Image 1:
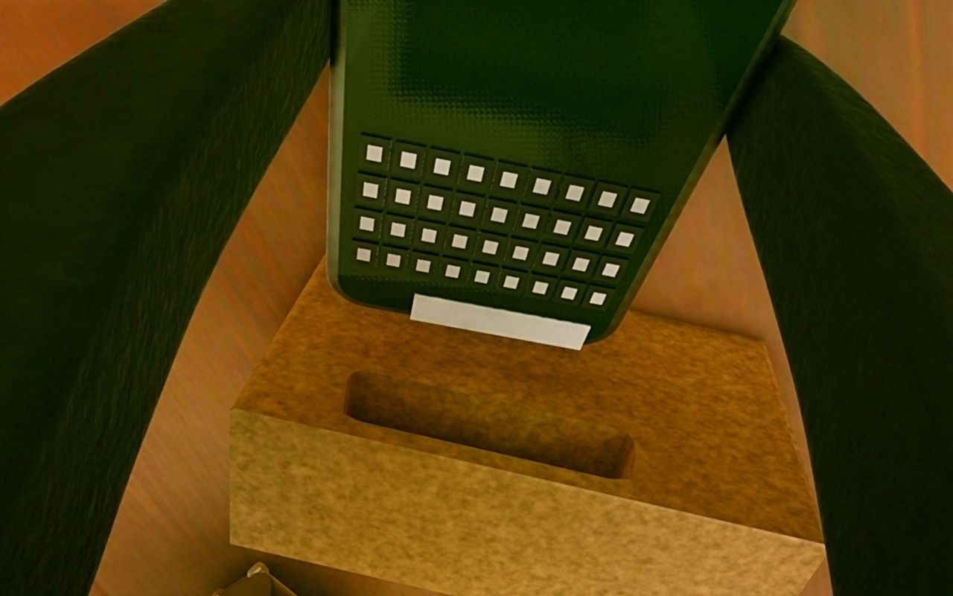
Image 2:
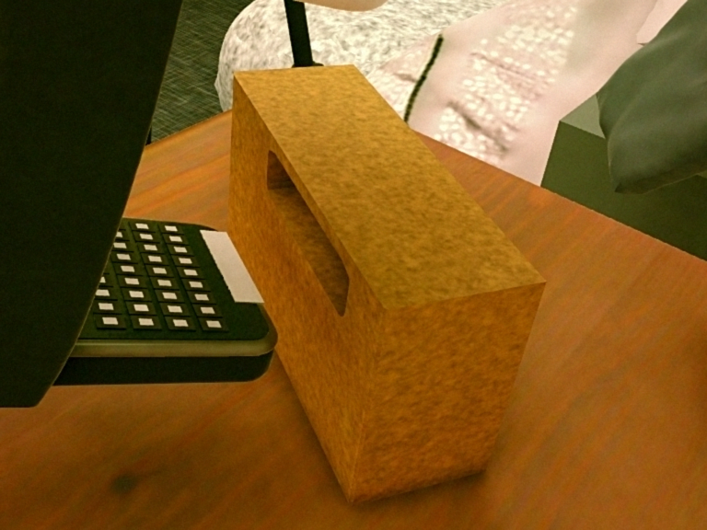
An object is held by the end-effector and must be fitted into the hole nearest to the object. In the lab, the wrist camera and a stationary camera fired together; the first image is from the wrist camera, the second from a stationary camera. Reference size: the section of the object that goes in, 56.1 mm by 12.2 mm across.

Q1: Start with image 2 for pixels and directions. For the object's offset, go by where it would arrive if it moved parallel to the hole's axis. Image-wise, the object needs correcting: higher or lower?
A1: Higher
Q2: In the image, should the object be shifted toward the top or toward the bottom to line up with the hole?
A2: Toward the top
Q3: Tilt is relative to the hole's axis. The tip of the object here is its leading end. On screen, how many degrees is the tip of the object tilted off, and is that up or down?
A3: 10°, down
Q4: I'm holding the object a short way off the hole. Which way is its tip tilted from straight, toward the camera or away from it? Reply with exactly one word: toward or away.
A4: away
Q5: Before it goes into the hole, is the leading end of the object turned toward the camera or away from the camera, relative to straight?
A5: away
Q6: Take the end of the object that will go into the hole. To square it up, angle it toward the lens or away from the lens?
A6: Toward the lens
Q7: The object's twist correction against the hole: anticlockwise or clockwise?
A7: The twist correction is clockwise.
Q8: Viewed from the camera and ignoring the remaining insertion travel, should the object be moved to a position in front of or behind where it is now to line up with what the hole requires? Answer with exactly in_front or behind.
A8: in_front
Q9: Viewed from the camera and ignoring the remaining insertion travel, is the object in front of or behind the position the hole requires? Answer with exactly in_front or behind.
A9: behind
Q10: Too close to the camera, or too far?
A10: Too far.
